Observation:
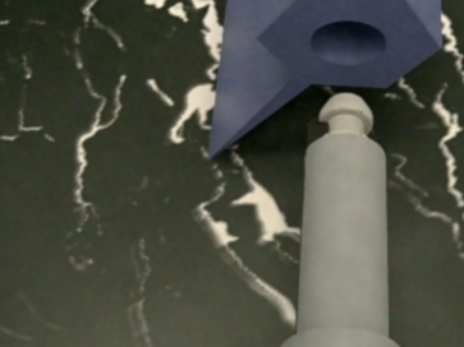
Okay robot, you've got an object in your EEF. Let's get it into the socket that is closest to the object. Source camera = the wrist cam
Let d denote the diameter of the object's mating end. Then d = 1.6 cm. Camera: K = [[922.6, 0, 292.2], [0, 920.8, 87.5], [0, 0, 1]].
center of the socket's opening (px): (348, 43)
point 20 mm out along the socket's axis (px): (345, 123)
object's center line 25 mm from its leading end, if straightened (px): (342, 214)
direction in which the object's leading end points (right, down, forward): [0.05, -0.74, 0.67]

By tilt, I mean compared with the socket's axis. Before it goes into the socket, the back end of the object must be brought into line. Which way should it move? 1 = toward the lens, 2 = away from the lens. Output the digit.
2

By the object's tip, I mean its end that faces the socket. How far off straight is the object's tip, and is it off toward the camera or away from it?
10.1°, away from the camera
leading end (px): (346, 104)
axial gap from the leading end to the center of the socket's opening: 15.4 mm
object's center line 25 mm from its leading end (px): (344, 203)
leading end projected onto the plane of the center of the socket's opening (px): (348, 44)
